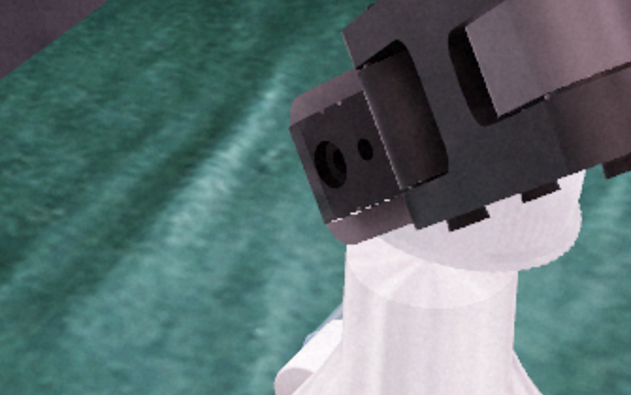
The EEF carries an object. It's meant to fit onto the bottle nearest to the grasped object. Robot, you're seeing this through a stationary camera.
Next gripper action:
Swing the object's upper end 7 degrees to the left and 5 degrees toward the viewer, pivoting on its lower end. Shift the object 4.1 mm to the left and 3.3 mm away from the viewer. Then push it straight on.
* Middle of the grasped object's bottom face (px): (463, 204)
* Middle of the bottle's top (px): (432, 252)
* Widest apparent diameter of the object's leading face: 238 px
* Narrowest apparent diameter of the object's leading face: 122 px
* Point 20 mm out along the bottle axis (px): (438, 142)
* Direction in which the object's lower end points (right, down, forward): [-0.18, 0.81, 0.56]
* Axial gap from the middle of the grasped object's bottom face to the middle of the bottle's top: 11.6 mm
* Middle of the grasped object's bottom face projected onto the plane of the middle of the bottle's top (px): (459, 267)
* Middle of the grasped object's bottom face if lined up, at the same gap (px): (435, 189)
